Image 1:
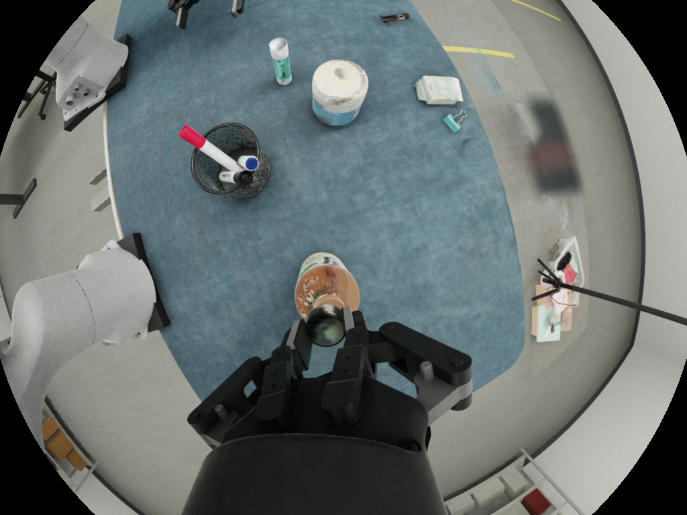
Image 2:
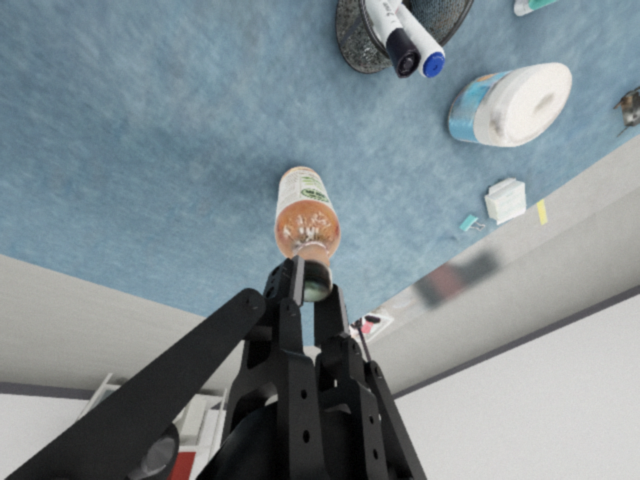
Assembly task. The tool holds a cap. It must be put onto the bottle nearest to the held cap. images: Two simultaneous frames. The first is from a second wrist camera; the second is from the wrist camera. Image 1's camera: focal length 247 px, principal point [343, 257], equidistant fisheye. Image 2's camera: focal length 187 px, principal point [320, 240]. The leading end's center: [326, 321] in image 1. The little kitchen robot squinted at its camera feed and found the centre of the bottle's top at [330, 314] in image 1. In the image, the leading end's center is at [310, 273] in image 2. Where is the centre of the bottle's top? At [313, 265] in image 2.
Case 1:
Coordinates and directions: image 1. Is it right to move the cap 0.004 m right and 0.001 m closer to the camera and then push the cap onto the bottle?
No. Swing the cap's rear end 3.7° right and 7.7° closer to the camera, pivoting on its leading end. Then make that move, and push it straight on.
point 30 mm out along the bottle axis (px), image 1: [333, 329]
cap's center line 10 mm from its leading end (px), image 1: [326, 328]
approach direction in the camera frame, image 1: [-0.12, -0.12, 0.99]
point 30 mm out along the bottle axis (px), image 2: [318, 297]
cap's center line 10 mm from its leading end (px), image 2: [310, 284]
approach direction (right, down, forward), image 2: [-0.14, -0.57, 0.81]
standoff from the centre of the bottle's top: 0.012 m
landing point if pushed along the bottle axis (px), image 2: [309, 263]
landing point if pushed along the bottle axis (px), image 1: [325, 316]
